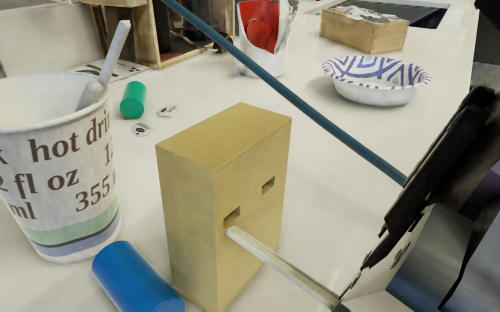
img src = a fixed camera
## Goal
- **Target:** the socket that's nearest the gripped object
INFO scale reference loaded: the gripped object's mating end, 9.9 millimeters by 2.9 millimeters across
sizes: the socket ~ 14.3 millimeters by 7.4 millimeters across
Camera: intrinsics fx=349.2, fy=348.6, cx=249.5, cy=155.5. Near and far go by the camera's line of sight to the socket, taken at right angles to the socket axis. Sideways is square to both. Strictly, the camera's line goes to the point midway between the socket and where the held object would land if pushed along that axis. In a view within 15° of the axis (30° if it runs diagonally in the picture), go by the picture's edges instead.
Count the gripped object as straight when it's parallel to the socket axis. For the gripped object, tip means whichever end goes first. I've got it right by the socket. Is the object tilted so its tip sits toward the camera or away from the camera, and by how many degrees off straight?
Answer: Tip toward the camera, 8°
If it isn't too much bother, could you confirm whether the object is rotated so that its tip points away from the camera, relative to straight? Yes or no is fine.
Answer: No
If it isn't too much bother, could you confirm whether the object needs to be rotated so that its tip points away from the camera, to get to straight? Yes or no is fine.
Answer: Yes
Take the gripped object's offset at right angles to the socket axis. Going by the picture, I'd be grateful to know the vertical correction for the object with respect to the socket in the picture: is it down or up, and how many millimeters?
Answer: Up, 6.0 mm
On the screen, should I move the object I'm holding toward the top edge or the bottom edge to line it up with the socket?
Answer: top
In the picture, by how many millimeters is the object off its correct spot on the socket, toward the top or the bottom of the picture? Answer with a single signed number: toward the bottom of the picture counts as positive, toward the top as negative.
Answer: +6.0 mm
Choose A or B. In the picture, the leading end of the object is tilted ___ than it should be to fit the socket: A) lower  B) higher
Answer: B
